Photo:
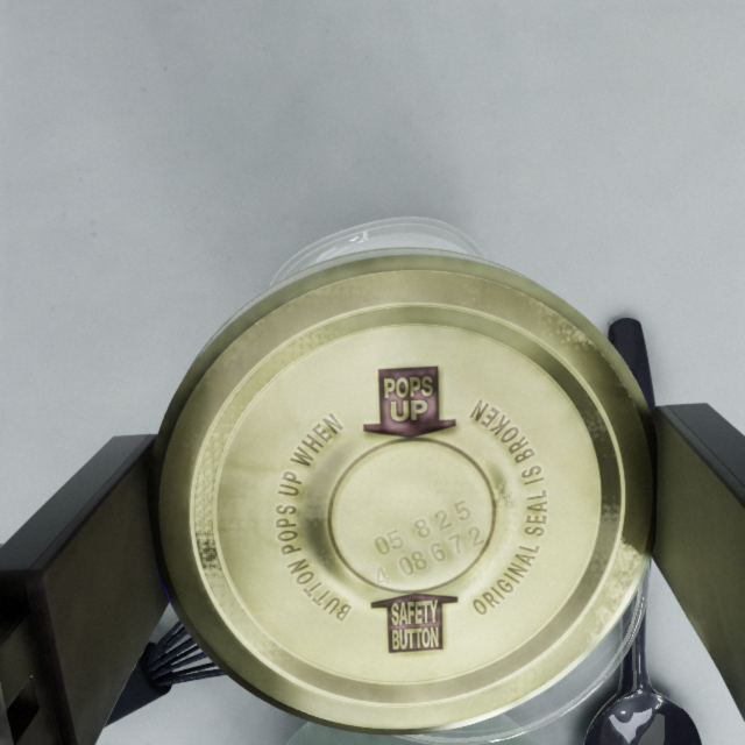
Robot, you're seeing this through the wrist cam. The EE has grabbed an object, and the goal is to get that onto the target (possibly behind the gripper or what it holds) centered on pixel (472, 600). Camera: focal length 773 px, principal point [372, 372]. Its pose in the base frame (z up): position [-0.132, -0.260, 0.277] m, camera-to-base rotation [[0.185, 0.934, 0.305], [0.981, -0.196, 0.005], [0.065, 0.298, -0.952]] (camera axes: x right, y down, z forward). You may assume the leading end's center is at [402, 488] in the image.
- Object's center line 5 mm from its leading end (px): [406, 502]
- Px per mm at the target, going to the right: 6.3
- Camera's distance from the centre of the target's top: 12.9 cm
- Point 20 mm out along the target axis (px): [500, 686]
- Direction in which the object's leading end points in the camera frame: [-0.06, -0.25, 0.97]
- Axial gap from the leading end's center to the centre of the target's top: 8 mm
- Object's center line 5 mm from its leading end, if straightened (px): [406, 504]
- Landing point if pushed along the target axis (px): [397, 464]

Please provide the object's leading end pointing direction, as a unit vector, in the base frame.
[0.05, -0.01, -1.00]

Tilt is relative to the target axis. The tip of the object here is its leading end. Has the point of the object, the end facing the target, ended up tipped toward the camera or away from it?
Away from it

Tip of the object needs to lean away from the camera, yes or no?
No

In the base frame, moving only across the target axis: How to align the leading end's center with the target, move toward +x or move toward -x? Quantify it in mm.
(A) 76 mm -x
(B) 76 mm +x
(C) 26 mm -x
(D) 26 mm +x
D

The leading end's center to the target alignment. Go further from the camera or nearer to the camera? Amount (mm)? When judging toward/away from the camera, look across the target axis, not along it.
Further, 26 mm

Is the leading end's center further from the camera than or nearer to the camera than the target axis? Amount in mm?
Nearer, 26 mm

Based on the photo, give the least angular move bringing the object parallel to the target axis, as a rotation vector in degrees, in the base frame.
[0, 3, 0]
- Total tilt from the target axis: 2.9°
